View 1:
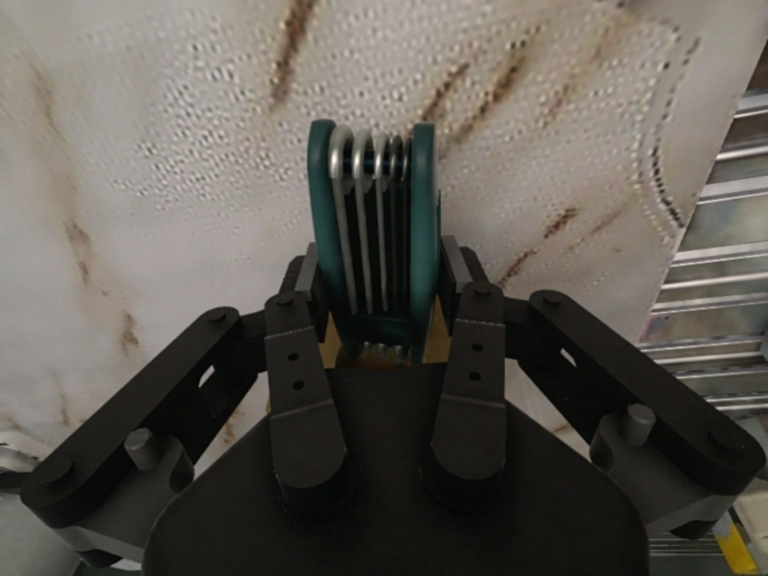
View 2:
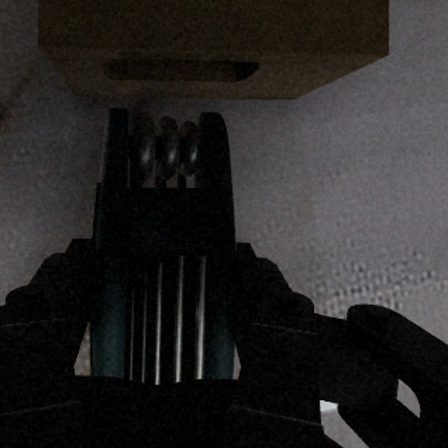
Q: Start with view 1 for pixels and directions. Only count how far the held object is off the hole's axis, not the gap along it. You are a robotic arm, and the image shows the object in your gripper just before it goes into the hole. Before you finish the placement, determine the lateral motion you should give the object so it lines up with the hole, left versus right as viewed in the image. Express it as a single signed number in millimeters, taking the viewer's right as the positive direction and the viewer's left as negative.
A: -4.4 mm
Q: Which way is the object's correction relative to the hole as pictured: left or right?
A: Left
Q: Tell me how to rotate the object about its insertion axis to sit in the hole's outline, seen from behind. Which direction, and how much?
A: Counterclockwise, 8 degrees
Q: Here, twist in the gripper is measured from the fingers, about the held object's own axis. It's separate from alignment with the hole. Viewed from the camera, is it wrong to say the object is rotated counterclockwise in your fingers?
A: Yes
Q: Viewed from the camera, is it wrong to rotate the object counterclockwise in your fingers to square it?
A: No
